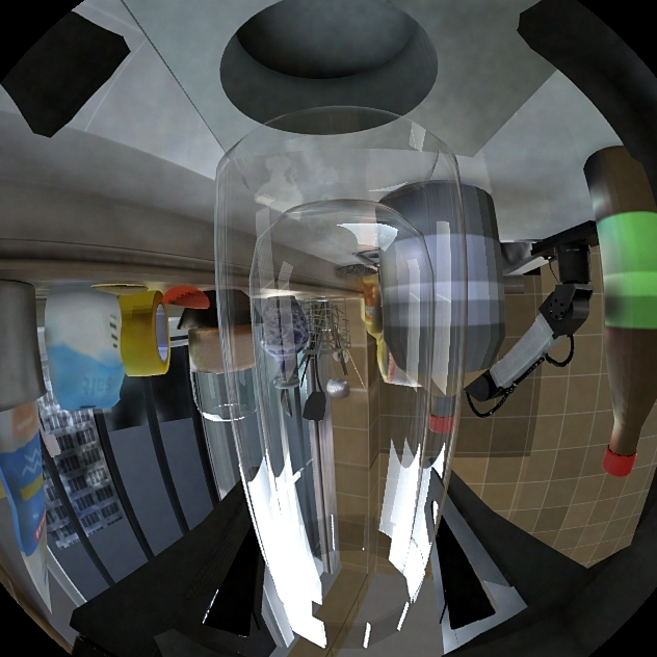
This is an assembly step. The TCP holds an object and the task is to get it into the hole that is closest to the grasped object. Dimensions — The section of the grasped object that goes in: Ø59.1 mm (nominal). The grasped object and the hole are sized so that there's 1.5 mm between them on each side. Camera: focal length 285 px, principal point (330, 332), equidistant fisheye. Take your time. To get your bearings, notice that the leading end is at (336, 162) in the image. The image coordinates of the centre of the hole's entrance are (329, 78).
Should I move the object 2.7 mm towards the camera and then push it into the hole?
No. Swing the object's tail end 5° towards the camera, pivoting on its leading end. Then make that move, and guide it straight in.
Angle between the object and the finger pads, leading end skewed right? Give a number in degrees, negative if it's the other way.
0
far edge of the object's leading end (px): (338, 194)
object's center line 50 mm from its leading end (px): (344, 357)
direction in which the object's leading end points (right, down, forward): [-0.04, -0.99, -0.16]
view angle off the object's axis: 65°
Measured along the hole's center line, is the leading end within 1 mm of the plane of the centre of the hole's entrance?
no
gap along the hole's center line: 29.7 mm
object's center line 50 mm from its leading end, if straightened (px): (348, 361)
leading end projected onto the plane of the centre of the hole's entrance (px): (330, 84)
